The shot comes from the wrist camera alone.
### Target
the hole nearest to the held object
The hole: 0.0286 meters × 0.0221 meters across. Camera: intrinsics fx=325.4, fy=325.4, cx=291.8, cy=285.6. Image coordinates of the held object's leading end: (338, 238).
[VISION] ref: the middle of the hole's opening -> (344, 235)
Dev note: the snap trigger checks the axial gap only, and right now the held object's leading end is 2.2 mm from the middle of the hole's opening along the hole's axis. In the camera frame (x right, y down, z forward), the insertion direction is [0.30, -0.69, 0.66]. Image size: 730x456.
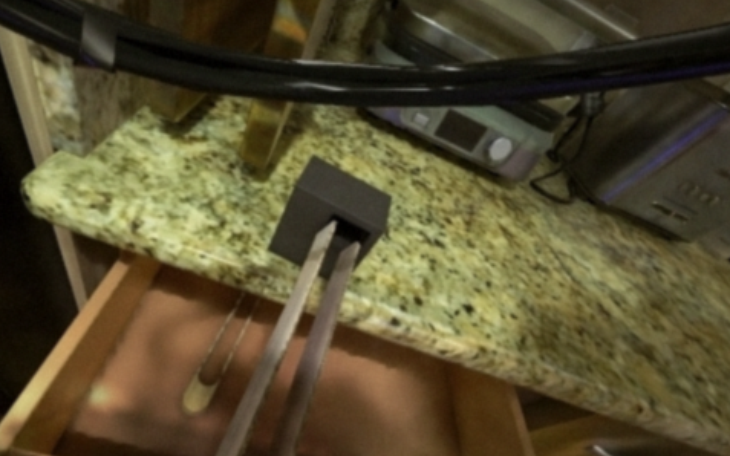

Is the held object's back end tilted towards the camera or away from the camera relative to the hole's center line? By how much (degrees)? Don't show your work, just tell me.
away, 1°
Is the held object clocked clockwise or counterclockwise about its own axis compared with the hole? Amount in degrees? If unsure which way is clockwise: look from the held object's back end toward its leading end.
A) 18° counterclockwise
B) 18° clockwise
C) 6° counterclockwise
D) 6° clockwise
B
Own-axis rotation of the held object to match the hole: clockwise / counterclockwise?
counterclockwise
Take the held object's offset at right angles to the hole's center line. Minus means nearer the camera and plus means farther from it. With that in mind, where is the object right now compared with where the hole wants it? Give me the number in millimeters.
+2.4 mm
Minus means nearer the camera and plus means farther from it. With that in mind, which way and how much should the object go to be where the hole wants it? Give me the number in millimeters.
-2.4 mm
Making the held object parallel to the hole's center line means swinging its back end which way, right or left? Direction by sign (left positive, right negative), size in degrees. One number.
-1
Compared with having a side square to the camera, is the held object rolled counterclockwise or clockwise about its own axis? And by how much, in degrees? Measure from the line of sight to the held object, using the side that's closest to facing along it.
clockwise, 28°
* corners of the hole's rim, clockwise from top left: (332, 213), (371, 233), (355, 255), (319, 236)
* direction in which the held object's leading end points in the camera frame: [0.32, -0.69, 0.65]
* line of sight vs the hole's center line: 37°
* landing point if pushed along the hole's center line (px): (339, 236)
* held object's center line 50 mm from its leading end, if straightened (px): (321, 289)
